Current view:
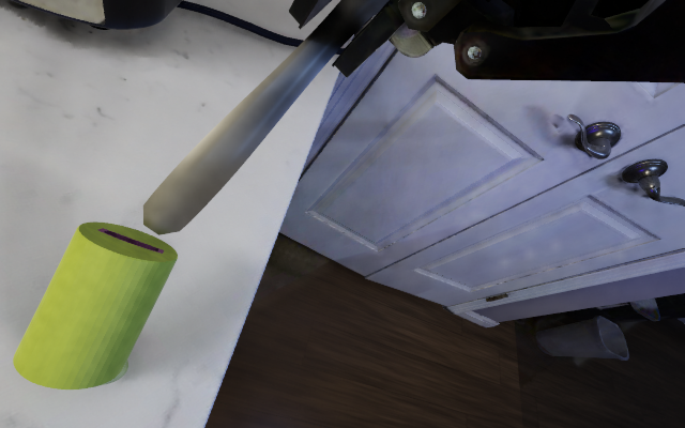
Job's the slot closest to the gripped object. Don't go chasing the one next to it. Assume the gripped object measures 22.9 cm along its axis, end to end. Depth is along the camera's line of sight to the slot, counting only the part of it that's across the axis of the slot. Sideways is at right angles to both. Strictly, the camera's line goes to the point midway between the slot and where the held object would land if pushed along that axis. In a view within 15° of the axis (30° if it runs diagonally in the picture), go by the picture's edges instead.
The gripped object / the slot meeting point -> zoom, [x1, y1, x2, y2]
[60, 120, 300, 360]
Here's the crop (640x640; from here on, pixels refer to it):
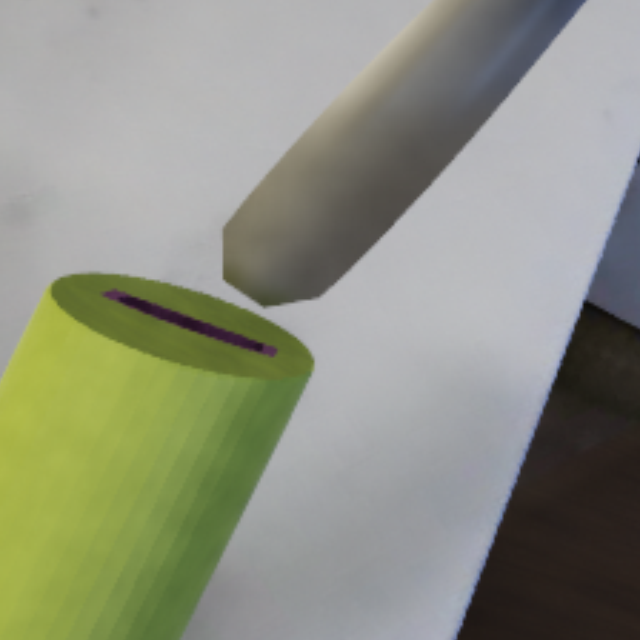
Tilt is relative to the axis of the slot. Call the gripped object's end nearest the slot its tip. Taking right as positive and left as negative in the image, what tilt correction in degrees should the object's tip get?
15°
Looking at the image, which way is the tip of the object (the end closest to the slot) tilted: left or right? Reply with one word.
left
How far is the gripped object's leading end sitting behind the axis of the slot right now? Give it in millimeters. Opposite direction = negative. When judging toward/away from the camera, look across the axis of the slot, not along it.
0.1
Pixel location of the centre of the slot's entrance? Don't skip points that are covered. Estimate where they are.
(192, 324)
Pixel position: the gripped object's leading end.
(244, 293)
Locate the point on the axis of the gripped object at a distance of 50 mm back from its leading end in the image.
(479, 39)
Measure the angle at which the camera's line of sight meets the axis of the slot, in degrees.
72°
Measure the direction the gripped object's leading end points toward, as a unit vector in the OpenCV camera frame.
[-0.67, 0.74, -0.02]
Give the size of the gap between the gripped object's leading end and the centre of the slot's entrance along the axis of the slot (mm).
6.7 mm
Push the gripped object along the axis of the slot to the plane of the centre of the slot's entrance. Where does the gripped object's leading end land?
(224, 334)
